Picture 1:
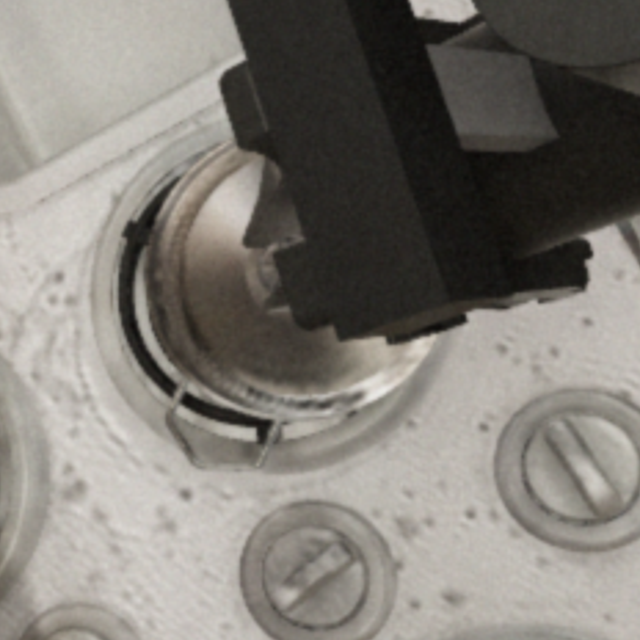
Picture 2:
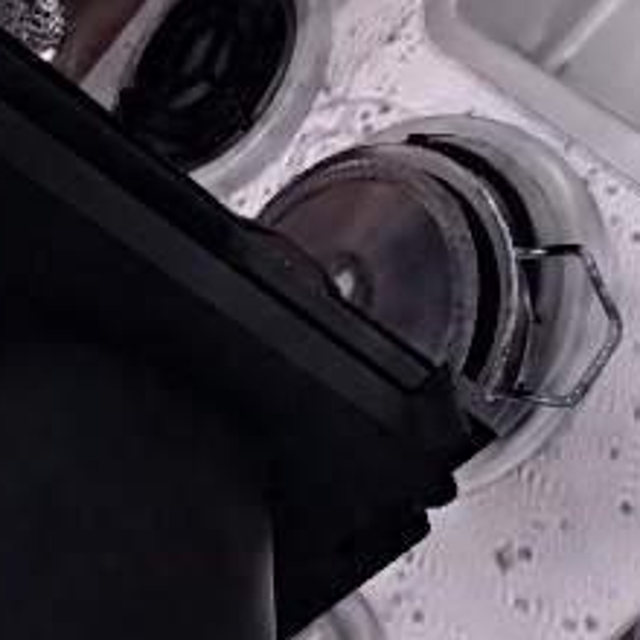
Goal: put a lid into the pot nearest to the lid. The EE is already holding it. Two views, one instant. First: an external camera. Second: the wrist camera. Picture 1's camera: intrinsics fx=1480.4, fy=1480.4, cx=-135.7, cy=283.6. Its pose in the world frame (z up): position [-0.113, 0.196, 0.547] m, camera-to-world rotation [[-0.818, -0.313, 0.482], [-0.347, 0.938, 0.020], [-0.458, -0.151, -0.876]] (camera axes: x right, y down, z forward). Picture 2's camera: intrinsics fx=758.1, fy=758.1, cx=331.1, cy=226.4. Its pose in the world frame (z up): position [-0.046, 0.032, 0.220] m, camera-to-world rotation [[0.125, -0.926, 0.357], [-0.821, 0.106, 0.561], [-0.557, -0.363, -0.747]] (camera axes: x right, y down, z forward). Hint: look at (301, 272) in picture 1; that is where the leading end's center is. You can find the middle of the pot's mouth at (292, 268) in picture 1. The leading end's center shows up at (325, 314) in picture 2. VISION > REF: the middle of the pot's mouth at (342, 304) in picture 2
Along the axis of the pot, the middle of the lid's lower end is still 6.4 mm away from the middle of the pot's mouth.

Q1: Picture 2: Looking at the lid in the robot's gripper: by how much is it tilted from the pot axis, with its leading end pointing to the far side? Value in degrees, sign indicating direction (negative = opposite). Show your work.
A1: Leading end at (325, 314)
10 mm back along its center line: (301, 302)
If it were straight, that would be at (303, 303)
The difference has a component of 2.5 px to the far side
At about 2.85 px/mm, that's 2.5 / 2.85 = 0.9 mm
Its back end leans asin(0.9 / 10) = 5° that way, so its leading end points to the near side
=> -5
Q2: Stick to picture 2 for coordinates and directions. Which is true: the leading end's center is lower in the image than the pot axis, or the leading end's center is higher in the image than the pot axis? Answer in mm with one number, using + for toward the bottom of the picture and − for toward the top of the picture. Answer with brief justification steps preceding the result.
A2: Leading end at (325, 314), pot at (342, 304)
Gap along the axis ≈ 6.4 mm
Pushed straight in, it lands at (337, 320)
Its miss has a component of 16.4 px toward the bottom of the picture
Scale that way ≈ 3.56 px/mm
Offset = 16.4 / 3.56 = 4.6 mm
=> +4.6
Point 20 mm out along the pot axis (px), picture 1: (279, 258)
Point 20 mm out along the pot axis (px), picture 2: (301, 282)
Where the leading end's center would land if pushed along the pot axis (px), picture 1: (304, 275)
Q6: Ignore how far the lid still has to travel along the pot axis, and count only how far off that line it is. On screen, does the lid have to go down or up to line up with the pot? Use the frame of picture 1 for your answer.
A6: Up
